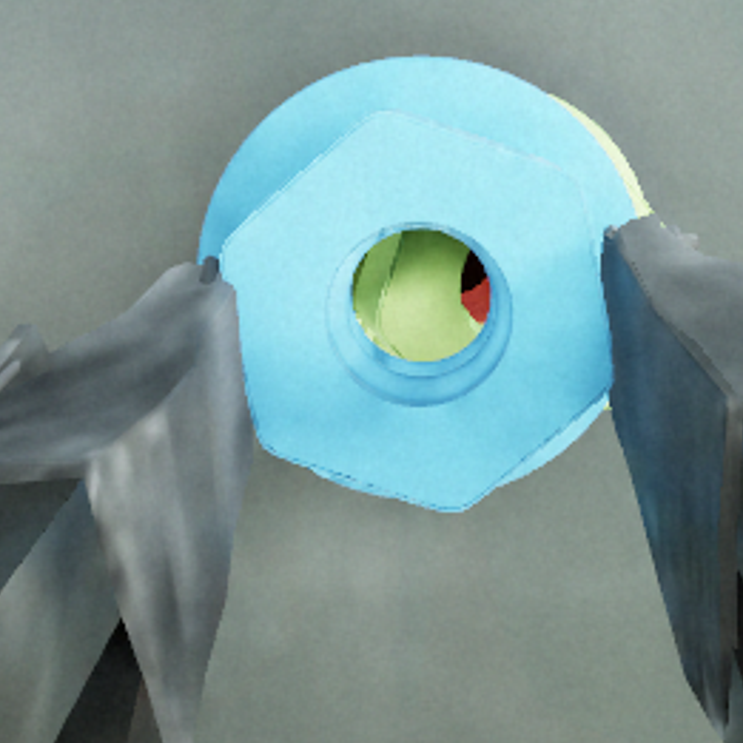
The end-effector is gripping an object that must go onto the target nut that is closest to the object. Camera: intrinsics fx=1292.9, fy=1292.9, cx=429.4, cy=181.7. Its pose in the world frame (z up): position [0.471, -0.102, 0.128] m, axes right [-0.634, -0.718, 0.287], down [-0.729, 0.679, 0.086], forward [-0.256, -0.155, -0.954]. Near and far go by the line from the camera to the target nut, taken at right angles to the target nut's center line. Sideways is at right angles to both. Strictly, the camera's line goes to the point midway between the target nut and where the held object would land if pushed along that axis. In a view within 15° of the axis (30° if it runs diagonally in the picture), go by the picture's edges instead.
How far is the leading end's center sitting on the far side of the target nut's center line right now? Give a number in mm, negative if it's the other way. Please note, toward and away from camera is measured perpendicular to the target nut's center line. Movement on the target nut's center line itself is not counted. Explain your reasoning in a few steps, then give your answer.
Leading end at (421, 279), target nut at (532, 286)
Gap along the axis ≈ 6.6 mm
Pushed straight on, it lands at (398, 266)
Its miss has a component of 129.3 px to the near side
Scale that way ≈ 11.26 px/mm
Offset = 129.3 / 11.26 = 11.5 mm
So: -11.5

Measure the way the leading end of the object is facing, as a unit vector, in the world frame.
[-0.18, -0.23, -0.96]

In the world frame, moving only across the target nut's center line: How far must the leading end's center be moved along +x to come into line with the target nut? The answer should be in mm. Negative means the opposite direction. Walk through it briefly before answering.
Move toward the bottom of the picture ≈ -3.4 mm, along [-0.36, 0.93, 0.00]
Move to the far side ≈ 11.5 mm, along [-0.93, -0.36, 0.00]
x: -3.4 × -0.36 + 11.5 × -0.93 = -9.5 mm
So: -9.5

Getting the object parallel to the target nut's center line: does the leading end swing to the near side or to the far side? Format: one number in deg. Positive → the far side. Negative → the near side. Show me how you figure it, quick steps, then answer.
Leading end at (421, 279)
10 mm back along its center line: (419, 305)
If it were straight, that would be at (461, 301)
The difference has a component of 34.0 px to the near side
At about 13.53 px/mm, that's 34.0 / 13.53 = 2.5 mm
Its back end leans asin(2.5 / 10) = 14° that way, so its leading end points to the far side
So: -14

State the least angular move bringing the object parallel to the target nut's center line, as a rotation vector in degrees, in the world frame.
[14, -10, 0]

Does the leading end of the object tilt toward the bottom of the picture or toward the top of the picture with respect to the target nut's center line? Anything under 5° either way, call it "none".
up

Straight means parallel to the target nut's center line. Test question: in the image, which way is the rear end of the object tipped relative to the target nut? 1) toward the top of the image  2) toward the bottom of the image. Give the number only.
2

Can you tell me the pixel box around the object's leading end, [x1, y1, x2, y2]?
[199, 56, 643, 493]

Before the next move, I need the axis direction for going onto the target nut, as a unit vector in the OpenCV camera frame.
[-0.29, -0.09, 0.95]

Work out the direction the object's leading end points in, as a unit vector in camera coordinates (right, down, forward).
[0.01, -0.11, 0.99]
